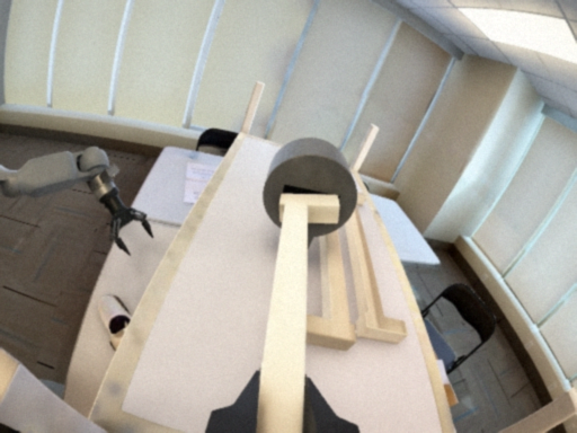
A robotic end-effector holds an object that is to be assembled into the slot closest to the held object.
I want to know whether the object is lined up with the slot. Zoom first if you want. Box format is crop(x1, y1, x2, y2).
crop(110, 120, 420, 430)
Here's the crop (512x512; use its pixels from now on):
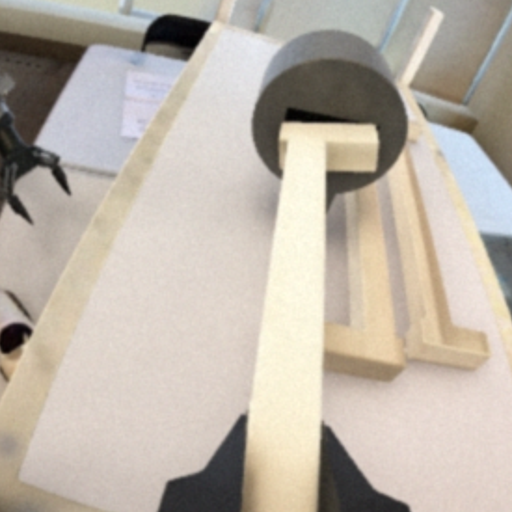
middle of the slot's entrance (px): (330, 132)
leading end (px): (328, 137)
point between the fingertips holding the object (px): (281, 420)
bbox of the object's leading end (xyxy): [281, 121, 375, 153]
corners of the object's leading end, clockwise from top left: (281, 121), (375, 123), (373, 153), (282, 151)
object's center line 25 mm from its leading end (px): (328, 168)
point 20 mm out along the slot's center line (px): (331, 156)
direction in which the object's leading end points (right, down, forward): [0.07, -0.55, 0.84]
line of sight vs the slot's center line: 30°
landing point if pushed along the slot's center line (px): (328, 136)
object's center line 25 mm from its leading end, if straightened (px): (329, 168)
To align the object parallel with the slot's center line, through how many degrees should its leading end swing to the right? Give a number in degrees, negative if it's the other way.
-1
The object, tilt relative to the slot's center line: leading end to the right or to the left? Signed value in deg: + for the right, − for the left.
1
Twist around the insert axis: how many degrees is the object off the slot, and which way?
12°, counterclockwise
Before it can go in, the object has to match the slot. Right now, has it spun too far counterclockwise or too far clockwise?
counterclockwise
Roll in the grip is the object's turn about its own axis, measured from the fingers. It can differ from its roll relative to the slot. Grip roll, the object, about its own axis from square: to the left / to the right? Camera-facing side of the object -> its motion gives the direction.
left
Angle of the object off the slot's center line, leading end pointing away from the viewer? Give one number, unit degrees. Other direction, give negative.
0
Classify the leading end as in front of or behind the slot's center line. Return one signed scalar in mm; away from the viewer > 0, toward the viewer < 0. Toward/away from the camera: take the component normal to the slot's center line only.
2.3
